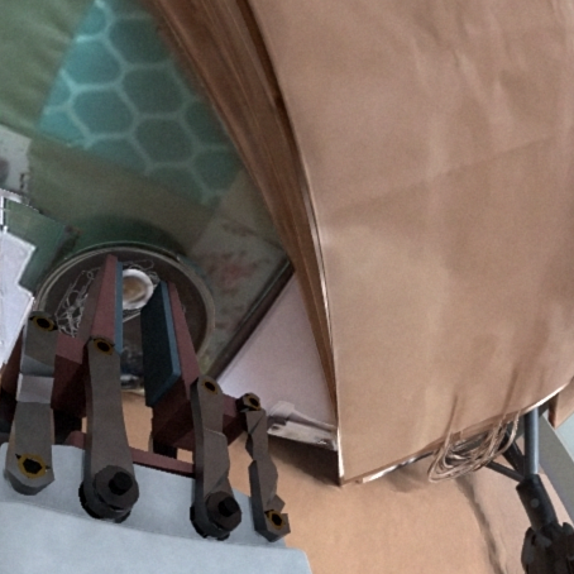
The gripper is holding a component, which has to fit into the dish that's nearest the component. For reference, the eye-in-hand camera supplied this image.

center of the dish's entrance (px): (124, 328)
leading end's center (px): (130, 288)
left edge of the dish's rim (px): (36, 329)
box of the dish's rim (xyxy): [36, 249, 210, 388]
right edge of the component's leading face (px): (152, 288)
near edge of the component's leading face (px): (130, 269)
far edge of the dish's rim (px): (125, 389)
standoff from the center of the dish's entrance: 3.2 mm
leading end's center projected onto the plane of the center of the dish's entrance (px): (130, 284)

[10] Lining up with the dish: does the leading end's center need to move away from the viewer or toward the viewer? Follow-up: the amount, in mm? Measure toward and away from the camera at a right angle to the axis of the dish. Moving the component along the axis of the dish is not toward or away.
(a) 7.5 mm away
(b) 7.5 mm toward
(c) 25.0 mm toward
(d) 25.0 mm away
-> d

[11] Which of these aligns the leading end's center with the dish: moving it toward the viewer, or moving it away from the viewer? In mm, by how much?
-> 25.0 mm away

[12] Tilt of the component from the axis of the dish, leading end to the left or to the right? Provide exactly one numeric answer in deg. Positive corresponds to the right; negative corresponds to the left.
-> 0
